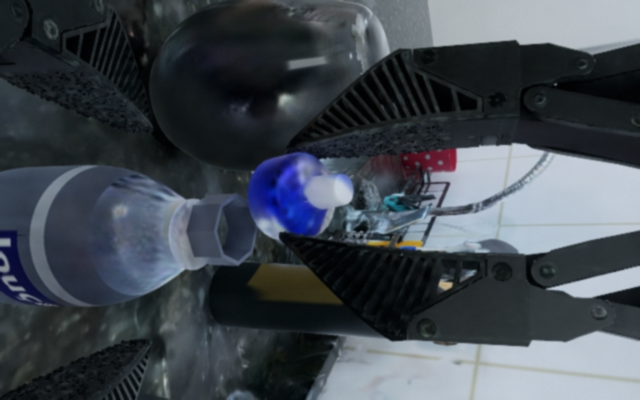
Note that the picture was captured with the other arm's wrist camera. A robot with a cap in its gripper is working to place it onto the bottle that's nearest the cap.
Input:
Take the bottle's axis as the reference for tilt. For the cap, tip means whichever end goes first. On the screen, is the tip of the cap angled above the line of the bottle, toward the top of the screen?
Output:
No
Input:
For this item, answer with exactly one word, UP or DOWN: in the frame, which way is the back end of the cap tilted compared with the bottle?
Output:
UP
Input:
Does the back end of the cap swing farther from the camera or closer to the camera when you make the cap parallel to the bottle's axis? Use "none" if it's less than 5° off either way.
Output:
Farther
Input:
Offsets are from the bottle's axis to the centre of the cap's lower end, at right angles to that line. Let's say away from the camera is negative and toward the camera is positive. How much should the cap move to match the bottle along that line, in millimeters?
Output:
+14.8 mm
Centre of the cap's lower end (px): [279, 198]
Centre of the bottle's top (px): [237, 229]
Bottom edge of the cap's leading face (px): [281, 240]
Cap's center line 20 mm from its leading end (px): [319, 192]
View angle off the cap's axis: 43°
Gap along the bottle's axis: 8.0 mm
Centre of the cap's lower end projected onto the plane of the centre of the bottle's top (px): [260, 199]
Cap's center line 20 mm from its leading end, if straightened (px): [328, 196]
